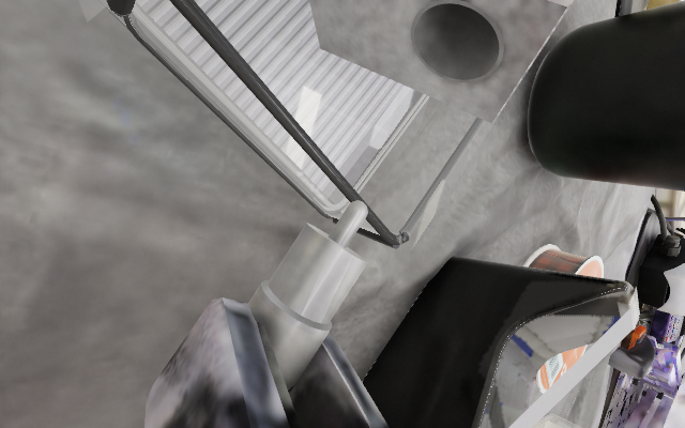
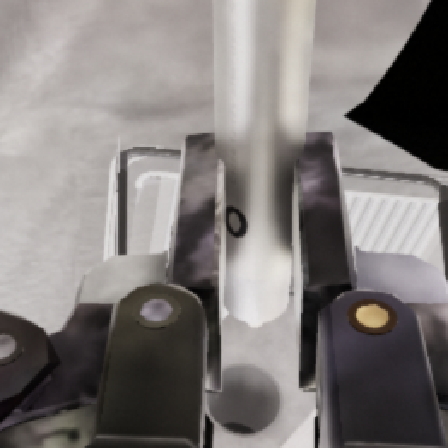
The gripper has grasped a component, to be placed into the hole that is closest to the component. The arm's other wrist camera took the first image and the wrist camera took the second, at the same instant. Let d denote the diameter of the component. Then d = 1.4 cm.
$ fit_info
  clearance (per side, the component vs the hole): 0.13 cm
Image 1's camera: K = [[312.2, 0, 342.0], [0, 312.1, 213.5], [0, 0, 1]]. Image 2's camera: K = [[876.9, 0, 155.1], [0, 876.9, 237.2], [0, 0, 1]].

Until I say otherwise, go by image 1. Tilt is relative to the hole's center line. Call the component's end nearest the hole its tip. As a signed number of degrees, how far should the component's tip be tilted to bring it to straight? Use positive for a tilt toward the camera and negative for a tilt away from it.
-8°

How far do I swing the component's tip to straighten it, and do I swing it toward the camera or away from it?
8°, away from the camera

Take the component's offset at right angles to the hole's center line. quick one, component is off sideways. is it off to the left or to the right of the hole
to the right
